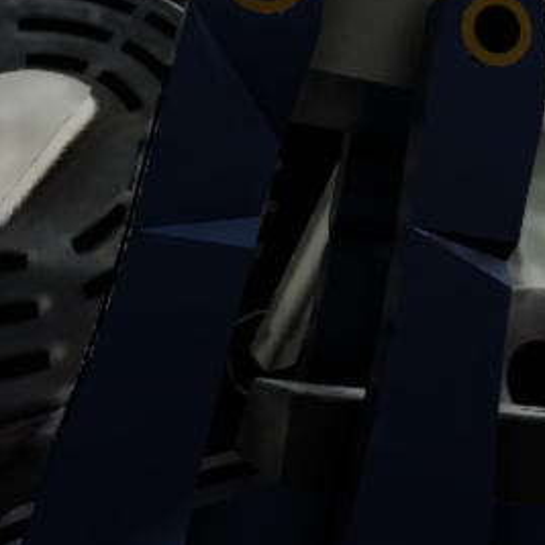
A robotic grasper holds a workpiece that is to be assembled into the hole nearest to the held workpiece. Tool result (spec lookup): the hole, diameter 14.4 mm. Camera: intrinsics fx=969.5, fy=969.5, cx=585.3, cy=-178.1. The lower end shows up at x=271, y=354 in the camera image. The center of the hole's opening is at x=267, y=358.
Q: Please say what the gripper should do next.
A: Swing the workpiece's upper end 5° toward the viewer, pivoting on its lower end. Then slide it straight in.
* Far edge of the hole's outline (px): x=286, y=324
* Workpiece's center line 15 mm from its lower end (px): x=291, y=315
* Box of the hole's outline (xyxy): [229, 320, 303, 397]
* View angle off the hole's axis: 24°
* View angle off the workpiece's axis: 29°
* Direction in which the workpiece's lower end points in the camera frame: [-0.42, 0.77, 0.48]
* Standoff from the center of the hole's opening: 2.9 mm
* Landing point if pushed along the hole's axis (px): x=268, y=359
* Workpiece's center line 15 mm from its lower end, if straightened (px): x=290, y=322
